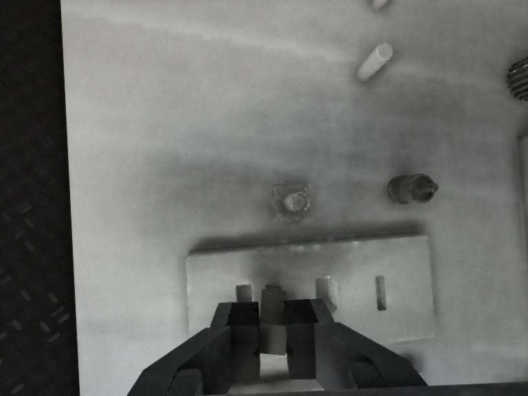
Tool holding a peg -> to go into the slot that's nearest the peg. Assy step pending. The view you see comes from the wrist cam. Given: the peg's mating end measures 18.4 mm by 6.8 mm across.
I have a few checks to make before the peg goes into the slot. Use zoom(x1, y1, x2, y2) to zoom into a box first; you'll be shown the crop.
zoom(220, 240, 330, 350)
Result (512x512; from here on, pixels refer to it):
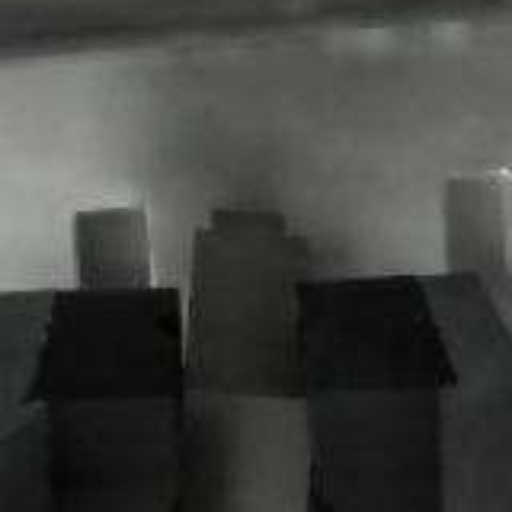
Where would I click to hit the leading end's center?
(240, 308)
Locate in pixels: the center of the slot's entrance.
(117, 311)
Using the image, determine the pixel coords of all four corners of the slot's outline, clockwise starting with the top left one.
(71, 212), (150, 204), (162, 409), (83, 418)
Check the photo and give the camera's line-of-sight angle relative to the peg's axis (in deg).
23°
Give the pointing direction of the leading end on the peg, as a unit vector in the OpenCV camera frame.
[0.02, 0.04, 1.00]
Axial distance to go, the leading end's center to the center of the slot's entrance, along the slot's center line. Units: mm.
2 mm
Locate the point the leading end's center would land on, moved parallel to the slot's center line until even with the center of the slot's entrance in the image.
(237, 300)
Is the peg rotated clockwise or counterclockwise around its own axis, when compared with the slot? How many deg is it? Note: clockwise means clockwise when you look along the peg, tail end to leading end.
Clockwise, 8°
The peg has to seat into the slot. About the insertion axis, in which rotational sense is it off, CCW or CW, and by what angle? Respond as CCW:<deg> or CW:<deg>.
CW:8
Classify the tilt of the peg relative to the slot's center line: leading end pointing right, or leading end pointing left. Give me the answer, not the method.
Right
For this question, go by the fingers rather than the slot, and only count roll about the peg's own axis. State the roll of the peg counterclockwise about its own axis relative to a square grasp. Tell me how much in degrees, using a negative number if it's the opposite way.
-7
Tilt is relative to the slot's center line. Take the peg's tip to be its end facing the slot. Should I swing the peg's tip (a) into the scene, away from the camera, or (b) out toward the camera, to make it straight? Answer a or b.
b
